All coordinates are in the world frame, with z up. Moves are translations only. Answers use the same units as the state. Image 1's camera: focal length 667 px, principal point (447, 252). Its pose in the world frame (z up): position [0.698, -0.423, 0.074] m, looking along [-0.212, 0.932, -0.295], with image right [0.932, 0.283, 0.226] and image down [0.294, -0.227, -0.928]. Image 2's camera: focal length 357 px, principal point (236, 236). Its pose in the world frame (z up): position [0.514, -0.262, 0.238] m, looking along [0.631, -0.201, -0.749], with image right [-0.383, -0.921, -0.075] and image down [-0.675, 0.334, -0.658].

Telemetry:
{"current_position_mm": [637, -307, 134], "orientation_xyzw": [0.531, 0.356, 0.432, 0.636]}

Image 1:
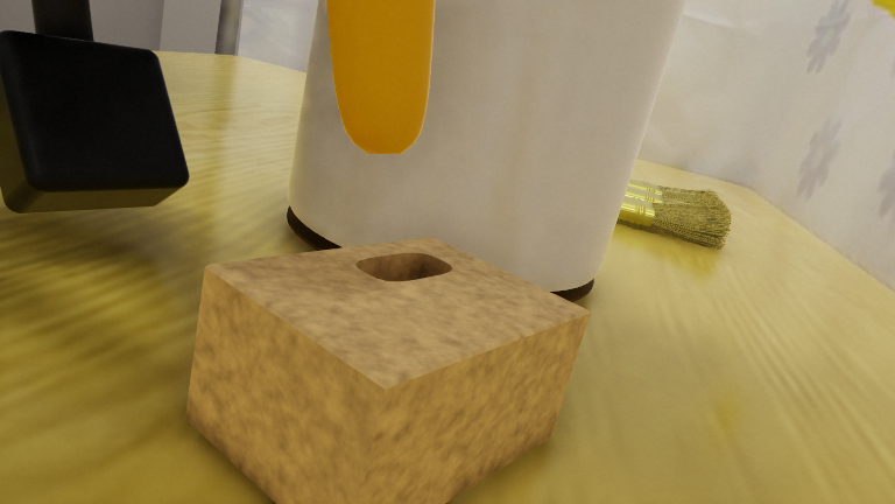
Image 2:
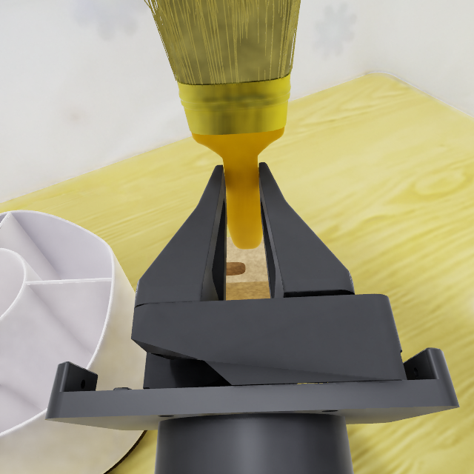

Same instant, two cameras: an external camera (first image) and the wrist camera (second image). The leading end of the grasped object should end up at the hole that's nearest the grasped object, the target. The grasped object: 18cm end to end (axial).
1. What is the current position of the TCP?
[637, -307, 134]
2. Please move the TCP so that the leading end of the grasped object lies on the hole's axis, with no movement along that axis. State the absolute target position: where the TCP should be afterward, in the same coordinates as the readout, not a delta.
[641, -294, 134]
